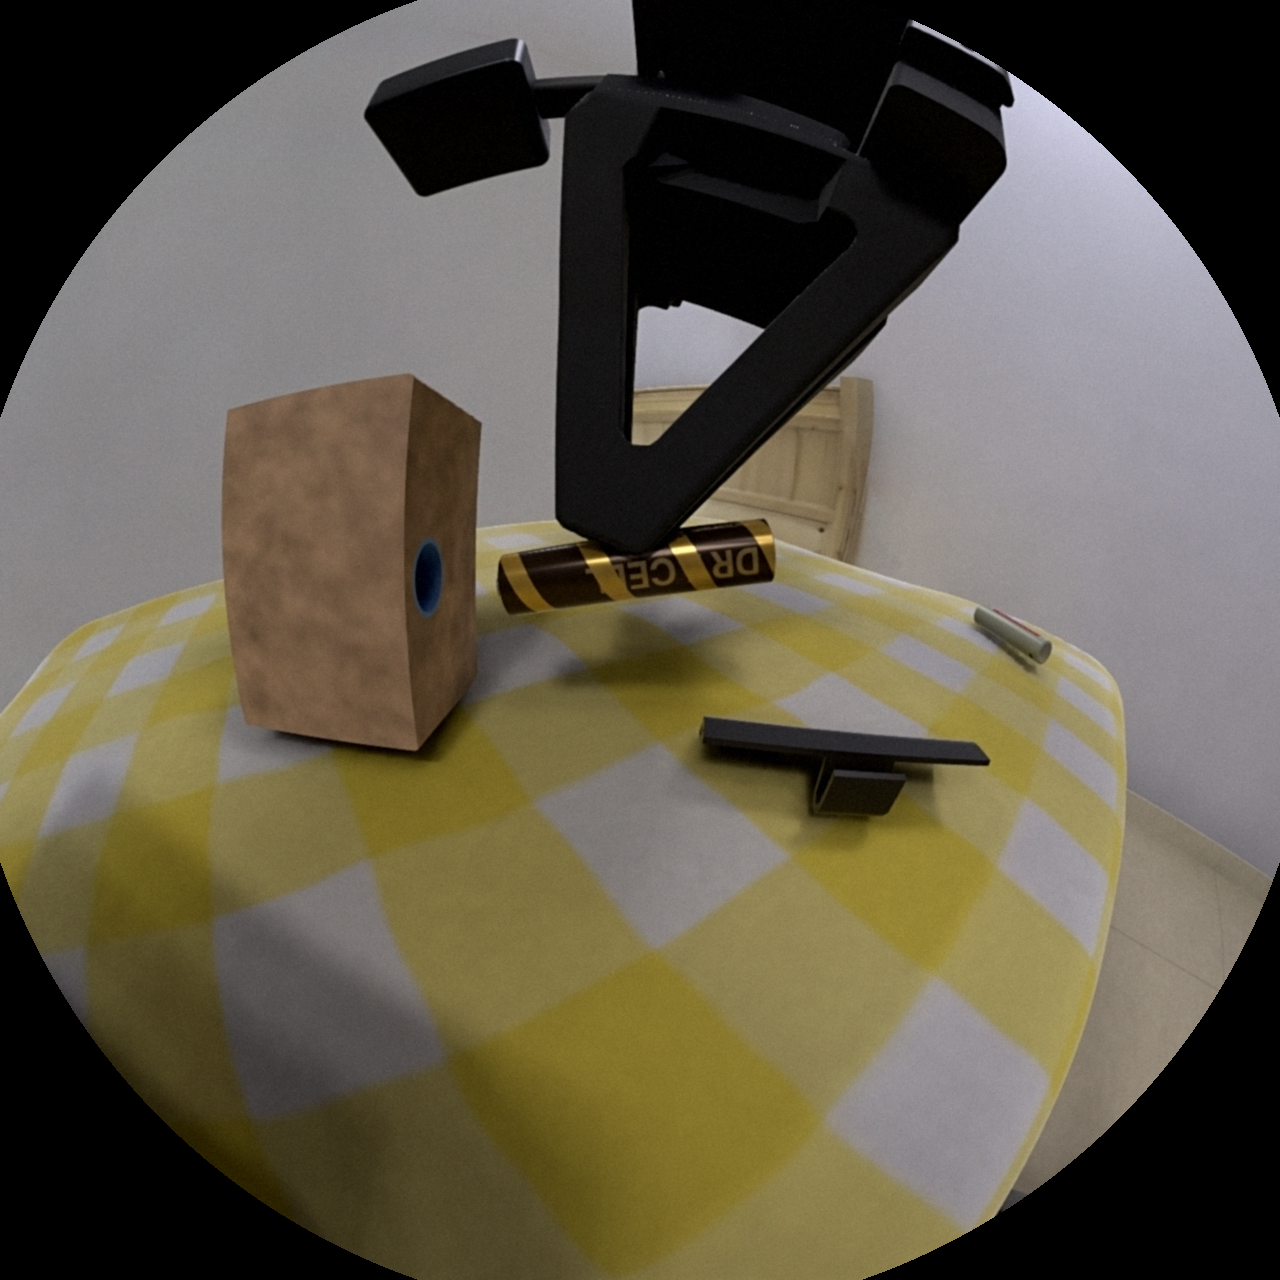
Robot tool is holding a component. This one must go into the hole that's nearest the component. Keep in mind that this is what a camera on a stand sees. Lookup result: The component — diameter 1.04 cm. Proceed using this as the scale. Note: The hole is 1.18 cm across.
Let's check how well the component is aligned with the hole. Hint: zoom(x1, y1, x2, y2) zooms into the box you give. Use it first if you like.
zoom(350, 380, 760, 790)
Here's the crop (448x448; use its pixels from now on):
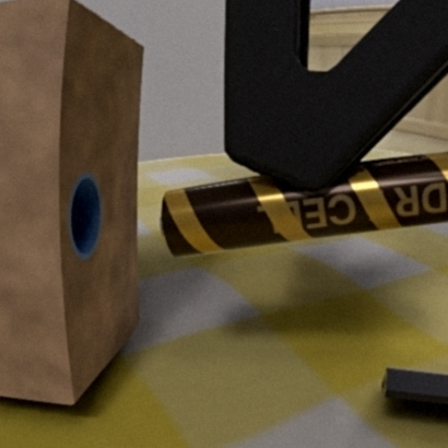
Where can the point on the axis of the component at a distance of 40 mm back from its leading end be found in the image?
[429, 188]
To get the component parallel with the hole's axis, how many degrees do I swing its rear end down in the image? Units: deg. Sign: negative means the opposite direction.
11
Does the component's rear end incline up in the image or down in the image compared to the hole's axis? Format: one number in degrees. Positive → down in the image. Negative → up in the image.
-11
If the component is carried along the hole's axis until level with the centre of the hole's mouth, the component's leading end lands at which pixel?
[88, 224]
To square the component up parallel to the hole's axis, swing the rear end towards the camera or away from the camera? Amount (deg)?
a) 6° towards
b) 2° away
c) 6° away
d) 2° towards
c
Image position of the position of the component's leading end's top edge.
[159, 193]
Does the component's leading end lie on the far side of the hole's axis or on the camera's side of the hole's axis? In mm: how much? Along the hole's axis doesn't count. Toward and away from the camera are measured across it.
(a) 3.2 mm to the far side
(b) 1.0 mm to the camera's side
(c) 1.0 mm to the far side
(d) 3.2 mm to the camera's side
c
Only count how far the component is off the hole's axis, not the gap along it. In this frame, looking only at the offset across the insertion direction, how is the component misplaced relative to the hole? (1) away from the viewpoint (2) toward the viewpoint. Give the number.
1
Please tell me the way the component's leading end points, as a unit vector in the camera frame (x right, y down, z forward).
[-0.99, 0.13, 0.06]
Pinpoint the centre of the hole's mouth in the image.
[86, 216]
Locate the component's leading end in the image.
[164, 226]
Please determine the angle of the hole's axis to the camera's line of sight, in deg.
67°
